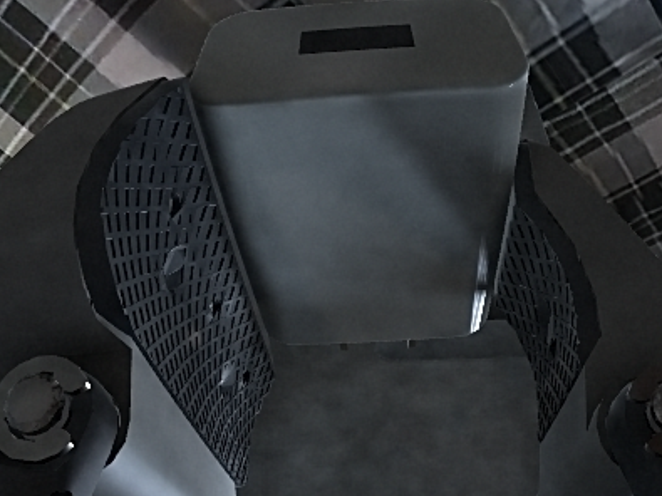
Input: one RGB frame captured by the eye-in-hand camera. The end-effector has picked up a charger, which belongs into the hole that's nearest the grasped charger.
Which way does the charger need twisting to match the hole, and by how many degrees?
Clockwise, 4°
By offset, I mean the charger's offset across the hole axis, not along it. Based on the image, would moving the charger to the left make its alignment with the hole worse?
Yes
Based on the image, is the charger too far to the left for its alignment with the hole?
Yes
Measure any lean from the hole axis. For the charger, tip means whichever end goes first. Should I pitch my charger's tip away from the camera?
No.
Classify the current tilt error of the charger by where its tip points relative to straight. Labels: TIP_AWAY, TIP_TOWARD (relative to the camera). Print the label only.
TIP_AWAY
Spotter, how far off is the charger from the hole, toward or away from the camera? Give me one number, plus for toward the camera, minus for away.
+11.9 mm
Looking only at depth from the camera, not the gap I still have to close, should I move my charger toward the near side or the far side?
Toward the far side.
